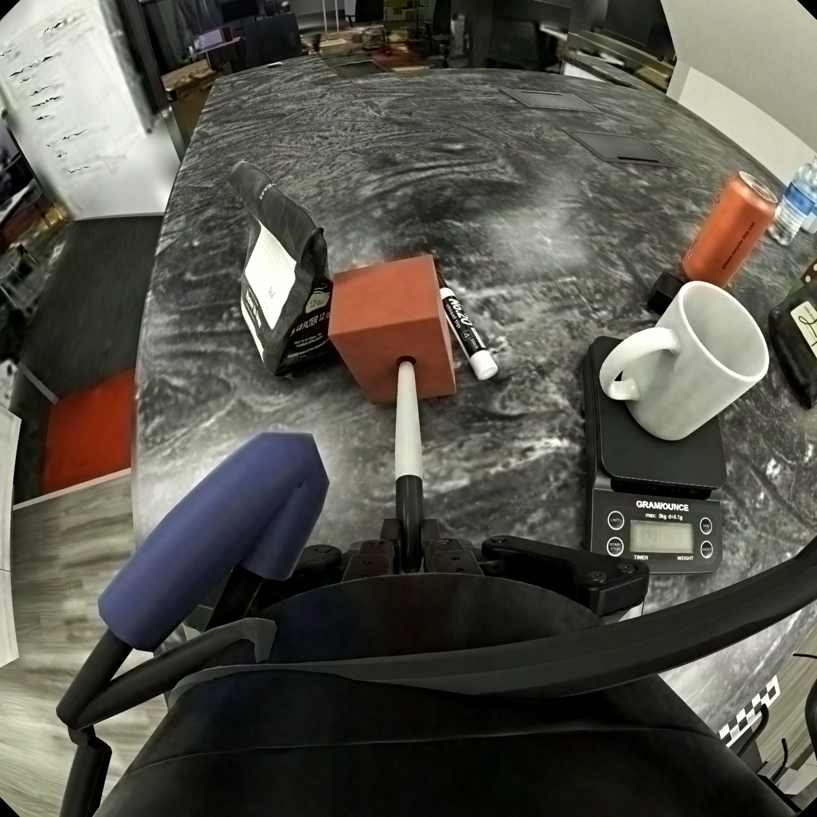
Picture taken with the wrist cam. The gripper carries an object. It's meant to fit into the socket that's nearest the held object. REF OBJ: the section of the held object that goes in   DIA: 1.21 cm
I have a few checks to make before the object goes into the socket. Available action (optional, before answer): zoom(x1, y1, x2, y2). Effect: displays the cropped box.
zoom(350, 340, 450, 440)
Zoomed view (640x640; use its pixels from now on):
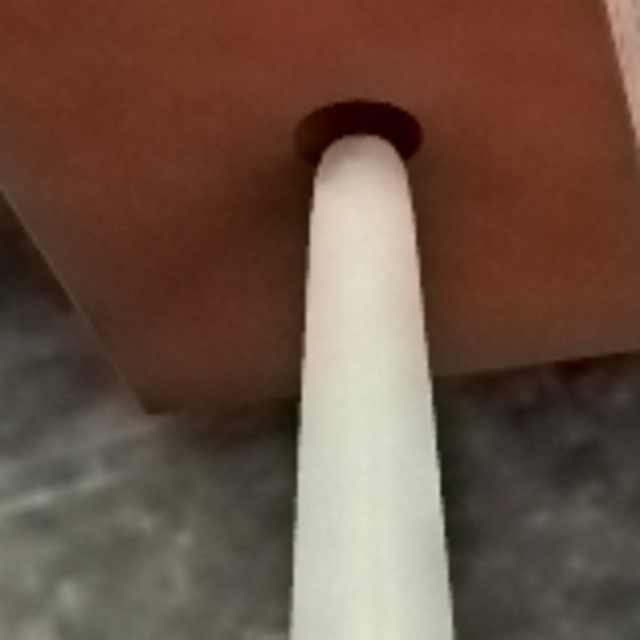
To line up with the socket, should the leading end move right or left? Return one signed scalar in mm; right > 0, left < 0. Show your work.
Leading end at (360, 153), socket at (357, 137)
Gap along the axis ≈ 1.7 mm
Pushed straight in, it lands at (360, 139)
Its miss has a component of 2.4 px right
Scale that way ≈ 9.8 px/mm
Offset = 2.4 / 9.8 = 0.2 mm
=> -0.2
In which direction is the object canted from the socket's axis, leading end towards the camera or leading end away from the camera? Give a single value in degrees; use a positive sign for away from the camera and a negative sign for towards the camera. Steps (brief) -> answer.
If it were straight, the object would be seen about 56° from end-on
It's seen about 42° from end-on
Its back end leans 56 - 42 = 14° towards the camera, so its leading end points away from the camera
=> 14
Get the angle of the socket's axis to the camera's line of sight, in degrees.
56
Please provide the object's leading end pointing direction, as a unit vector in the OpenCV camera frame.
[-0.02, -0.75, 0.66]
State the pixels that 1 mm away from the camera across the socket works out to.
5.5
